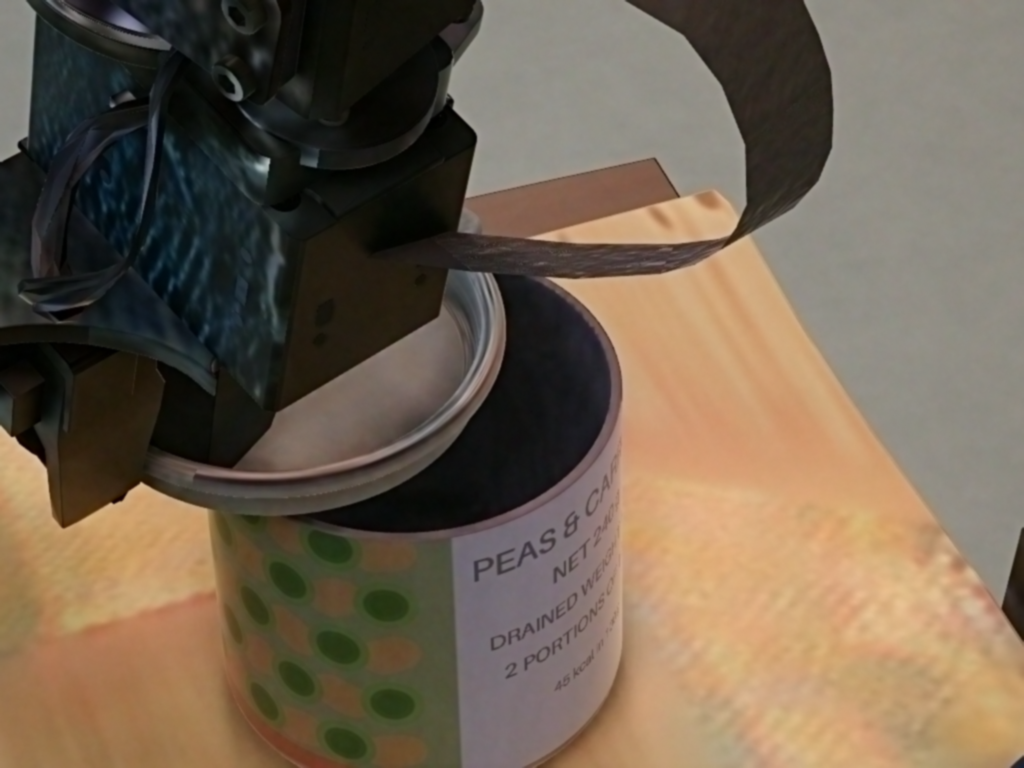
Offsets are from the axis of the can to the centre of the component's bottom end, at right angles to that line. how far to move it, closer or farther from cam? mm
farther, 5.2 mm

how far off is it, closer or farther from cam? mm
closer, 5.2 mm

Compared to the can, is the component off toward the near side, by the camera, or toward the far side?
Toward the near side, 5.2 mm.

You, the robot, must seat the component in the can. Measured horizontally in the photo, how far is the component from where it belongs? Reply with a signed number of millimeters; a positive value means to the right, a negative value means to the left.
-18.4 mm

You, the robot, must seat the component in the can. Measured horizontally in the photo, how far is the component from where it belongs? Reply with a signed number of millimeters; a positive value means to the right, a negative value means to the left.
-18.4 mm
